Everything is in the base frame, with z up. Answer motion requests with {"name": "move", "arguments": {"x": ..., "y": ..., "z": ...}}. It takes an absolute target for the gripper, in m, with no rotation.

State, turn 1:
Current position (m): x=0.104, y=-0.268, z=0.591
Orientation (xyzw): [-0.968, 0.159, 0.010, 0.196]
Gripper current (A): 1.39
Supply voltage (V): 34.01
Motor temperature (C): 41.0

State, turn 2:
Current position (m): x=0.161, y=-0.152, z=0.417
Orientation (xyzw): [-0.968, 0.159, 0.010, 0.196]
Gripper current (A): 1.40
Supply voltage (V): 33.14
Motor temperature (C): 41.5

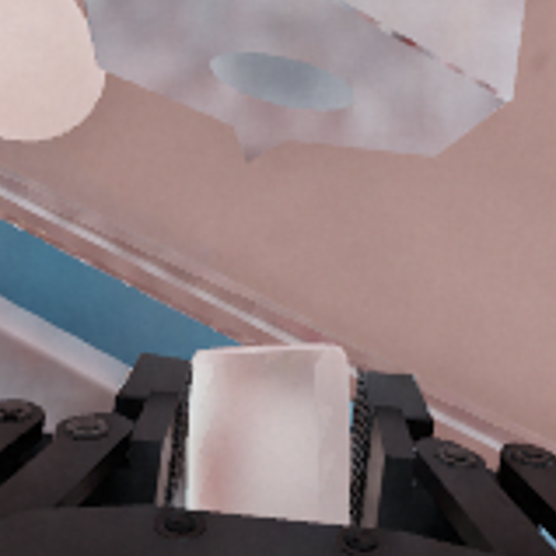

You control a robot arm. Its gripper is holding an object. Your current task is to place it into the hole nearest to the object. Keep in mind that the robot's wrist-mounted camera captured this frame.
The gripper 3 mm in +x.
{"name": "move", "arguments": {"x": 0.164, "y": -0.152, "z": 0.417}}
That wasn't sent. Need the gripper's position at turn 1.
x=0.104, y=-0.268, z=0.591
